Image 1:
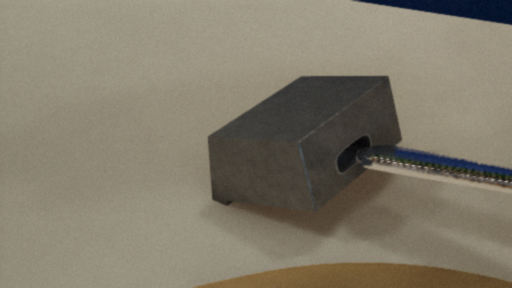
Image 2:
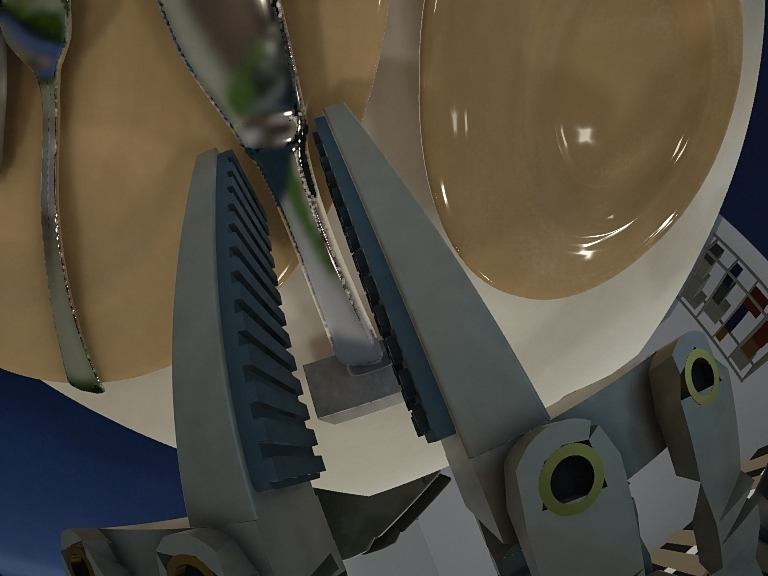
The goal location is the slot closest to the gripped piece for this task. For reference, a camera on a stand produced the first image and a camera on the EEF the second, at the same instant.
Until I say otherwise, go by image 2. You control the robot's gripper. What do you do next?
Tilt the gripped piece's back end 3.3° to the right and 6.6° toward the bottom of the picture, pivoting on its leading end. Shift the gripped piece 0.0039 m to the right. Then guide it straight in.
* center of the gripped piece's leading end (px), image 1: [361, 152]
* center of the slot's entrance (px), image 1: [354, 153]
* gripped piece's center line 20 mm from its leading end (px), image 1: [411, 162]
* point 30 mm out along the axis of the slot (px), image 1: [428, 158]
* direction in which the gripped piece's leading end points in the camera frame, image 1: [-0.78, -0.16, 0.60]
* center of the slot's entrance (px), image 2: [371, 363]
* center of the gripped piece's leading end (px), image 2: [362, 362]
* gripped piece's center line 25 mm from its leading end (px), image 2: [353, 339]
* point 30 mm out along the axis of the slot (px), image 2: [365, 343]
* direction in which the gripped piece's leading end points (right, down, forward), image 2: [0.09, 0.55, 0.83]
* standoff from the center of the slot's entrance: 0.0005 m
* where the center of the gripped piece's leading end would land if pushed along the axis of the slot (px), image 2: [362, 362]
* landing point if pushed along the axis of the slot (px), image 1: [360, 152]
